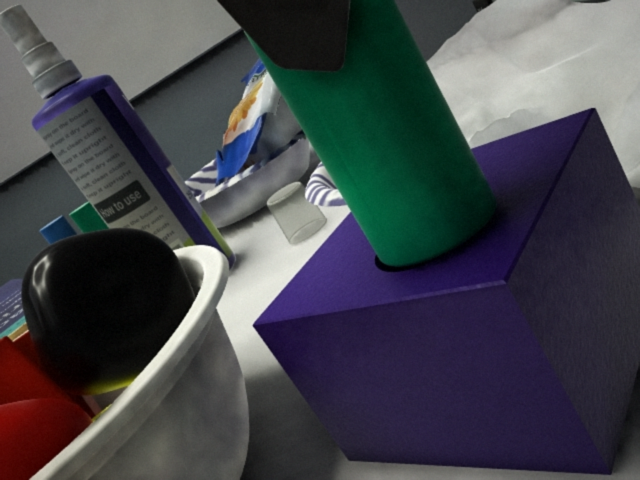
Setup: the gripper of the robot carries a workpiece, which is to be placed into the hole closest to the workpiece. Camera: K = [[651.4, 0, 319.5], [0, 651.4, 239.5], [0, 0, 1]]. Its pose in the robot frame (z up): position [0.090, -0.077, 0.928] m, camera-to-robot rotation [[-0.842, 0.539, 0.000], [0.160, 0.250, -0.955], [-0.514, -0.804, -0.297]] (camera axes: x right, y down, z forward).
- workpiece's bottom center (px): (436, 229)
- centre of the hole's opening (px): (431, 232)
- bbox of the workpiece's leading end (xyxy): [380, 194, 498, 267]
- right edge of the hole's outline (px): (490, 199)
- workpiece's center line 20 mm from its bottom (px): (395, 153)
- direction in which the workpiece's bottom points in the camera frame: [0.50, 0.81, 0.29]
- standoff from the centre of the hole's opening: 0.12 cm
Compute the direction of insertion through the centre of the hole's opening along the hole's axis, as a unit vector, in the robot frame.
[0.00, 0.00, -1.00]
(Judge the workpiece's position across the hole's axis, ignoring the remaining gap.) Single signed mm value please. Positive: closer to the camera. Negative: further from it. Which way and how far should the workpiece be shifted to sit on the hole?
-3.1
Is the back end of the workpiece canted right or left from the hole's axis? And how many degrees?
right, 1°
